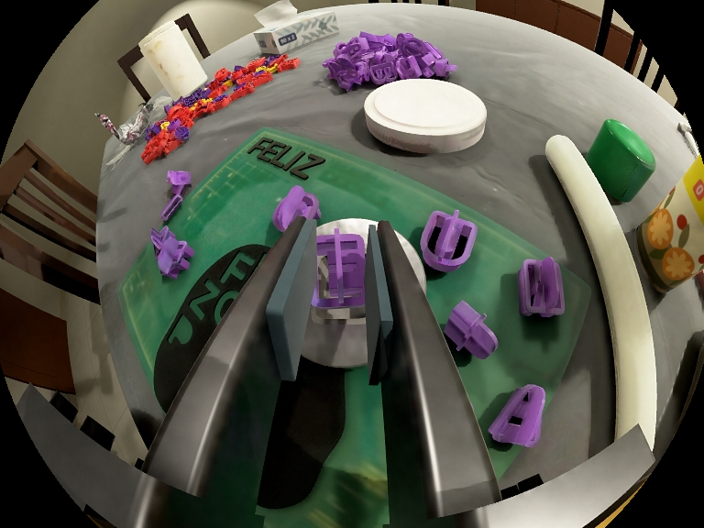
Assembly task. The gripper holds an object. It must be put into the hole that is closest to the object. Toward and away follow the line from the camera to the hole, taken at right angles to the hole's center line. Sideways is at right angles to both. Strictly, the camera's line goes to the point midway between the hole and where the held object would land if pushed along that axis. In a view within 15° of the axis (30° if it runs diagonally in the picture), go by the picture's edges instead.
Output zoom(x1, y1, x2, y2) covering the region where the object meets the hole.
zoom(270, 200, 410, 340)
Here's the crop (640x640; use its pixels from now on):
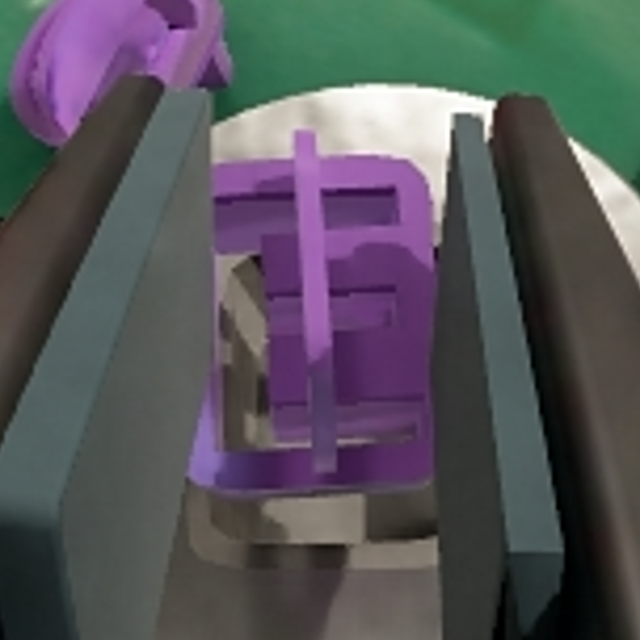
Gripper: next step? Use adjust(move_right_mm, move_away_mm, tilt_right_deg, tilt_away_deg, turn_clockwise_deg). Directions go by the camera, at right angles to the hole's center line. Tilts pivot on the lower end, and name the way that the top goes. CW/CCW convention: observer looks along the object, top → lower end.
adjust(0.6, 0.5, -10, 9, 6)
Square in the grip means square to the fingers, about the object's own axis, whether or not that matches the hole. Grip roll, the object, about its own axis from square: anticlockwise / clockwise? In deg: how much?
Anticlockwise, 7°
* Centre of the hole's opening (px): (336, 387)
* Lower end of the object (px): (313, 361)
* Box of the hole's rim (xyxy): [202, 237, 464, 543]
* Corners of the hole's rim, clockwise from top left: (226, 253), (463, 237), (464, 540), (202, 543)
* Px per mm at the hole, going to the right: 10.9
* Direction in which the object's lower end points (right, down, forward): [-0.05, 0.39, 0.92]
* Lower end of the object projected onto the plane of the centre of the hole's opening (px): (333, 394)
